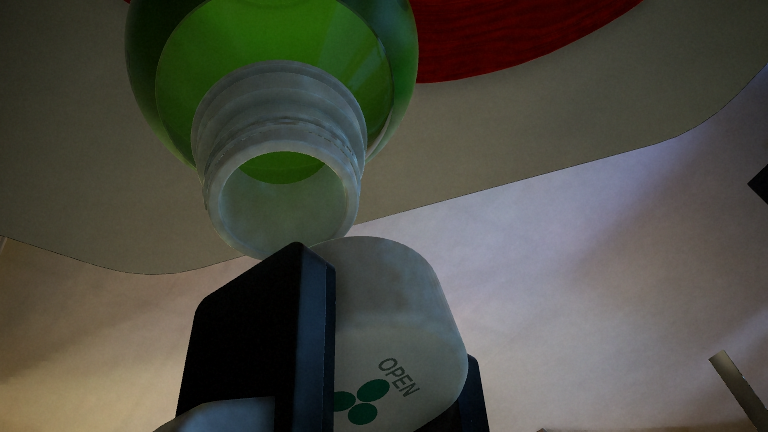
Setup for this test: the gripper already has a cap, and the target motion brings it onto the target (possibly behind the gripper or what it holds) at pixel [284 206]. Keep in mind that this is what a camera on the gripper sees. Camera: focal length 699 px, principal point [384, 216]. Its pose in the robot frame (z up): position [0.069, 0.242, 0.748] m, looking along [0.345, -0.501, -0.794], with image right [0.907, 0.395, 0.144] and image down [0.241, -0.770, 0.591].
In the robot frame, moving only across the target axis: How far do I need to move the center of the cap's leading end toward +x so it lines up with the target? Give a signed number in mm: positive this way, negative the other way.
-12
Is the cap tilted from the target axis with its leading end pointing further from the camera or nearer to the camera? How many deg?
Nearer, 1°
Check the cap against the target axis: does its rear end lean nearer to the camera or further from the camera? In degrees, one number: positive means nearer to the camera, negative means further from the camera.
-1
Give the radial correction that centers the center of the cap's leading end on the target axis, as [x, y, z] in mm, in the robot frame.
[-11.8, 5.8, 0.0]
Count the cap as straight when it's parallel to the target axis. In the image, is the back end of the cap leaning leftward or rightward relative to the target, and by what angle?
Rightward, 4°
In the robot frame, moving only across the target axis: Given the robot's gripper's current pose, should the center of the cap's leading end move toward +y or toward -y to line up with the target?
+y
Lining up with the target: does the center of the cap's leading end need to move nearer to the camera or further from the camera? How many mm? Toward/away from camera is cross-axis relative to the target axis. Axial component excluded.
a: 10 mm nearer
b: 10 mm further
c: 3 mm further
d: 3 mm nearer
a
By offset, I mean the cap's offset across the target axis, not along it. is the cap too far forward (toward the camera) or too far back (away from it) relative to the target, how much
too far back, 10 mm
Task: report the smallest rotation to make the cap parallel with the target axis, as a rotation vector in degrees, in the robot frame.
[1, -4, 0]
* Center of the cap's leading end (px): [346, 306]
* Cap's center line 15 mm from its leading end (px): [365, 380]
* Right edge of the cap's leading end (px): [438, 290]
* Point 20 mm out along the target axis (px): [288, 287]
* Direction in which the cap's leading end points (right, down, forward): [-0.21, -0.60, 0.77]
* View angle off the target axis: 35°
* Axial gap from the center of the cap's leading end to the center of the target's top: 14 mm
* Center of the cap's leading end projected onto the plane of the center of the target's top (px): [338, 248]
